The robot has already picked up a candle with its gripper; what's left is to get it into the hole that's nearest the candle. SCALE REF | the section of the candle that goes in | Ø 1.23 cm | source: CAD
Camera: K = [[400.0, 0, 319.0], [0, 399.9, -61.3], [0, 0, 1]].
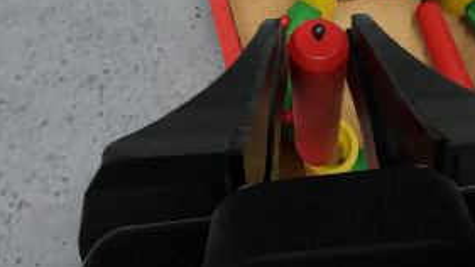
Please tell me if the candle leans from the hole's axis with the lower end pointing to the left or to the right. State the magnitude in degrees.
0°
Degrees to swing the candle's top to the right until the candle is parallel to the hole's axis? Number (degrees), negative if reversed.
0
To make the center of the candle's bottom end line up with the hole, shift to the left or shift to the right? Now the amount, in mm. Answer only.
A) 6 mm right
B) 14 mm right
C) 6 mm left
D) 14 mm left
A
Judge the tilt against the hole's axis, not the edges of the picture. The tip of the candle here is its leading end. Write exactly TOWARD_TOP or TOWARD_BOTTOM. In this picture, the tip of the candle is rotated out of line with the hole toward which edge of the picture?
TOWARD_BOTTOM
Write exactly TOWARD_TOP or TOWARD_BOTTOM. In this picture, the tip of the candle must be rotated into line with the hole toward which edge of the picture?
TOWARD_TOP
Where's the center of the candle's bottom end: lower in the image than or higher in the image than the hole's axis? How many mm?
7 mm lower
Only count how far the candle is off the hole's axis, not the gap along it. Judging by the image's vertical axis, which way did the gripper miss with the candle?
Down
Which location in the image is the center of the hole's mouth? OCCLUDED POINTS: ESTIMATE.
(330, 144)
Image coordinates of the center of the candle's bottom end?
(316, 151)
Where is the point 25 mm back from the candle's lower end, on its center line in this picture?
(317, 124)
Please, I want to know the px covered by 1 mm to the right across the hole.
2.3
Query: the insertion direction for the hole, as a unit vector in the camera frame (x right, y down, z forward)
[-0.01, 0.68, 0.74]
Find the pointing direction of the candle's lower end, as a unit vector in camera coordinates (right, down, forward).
[-0.01, 0.73, 0.68]
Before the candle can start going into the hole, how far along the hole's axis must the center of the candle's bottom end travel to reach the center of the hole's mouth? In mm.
17 mm
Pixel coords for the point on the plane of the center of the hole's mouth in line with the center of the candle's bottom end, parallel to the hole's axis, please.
(316, 162)
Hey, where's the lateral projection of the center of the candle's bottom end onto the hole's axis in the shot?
(332, 132)
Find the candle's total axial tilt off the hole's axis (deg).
5
